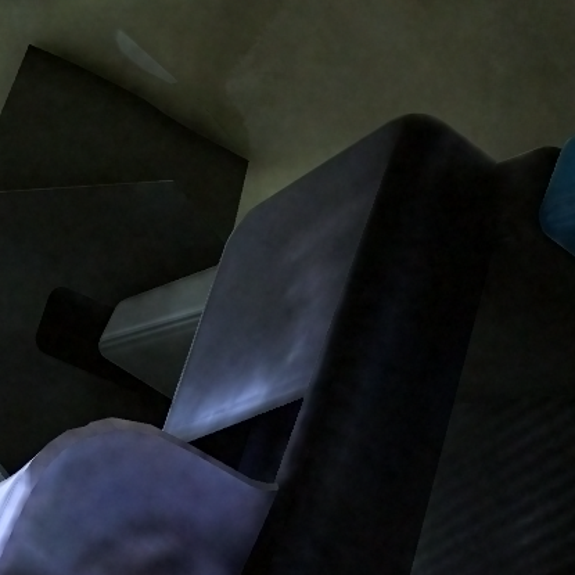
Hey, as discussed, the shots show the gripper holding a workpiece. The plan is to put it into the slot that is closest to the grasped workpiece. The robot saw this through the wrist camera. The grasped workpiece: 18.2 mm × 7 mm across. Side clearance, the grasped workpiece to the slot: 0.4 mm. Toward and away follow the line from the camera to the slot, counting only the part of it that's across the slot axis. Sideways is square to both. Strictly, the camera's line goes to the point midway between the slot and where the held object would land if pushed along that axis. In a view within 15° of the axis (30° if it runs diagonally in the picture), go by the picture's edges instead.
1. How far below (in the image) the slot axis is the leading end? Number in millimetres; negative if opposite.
4.4

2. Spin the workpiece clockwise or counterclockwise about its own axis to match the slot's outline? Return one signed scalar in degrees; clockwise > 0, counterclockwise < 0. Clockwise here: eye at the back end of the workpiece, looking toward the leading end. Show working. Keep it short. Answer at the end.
Across its leading end, its midline runs from [159, 395] to [185, 339]
Matched to the slot, that would run from [162, 397] to [182, 337]
So it's rolled about 7° clockwise
Answer: -7

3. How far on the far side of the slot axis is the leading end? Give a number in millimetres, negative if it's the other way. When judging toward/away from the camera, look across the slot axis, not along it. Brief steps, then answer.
Leading end at [172, 367], slot at [122, 348]
Gap along the axis ≈ 1.8 mm
Pushed straight in, it lands at [165, 371]
Its miss has a component of 25.3 px farther from the camera
Scale that way ≈ 8.25 px/mm
Offset = 25.3 / 8.25 = 3.1 mm
Answer: 3.1
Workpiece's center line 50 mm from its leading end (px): [515, 292]
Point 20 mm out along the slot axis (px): [205, 295]
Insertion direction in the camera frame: [-0.36, 0.28, 0.89]
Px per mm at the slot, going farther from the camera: 8.3
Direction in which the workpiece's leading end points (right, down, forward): [-0.40, 0.16, 0.90]
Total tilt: 8 degrees
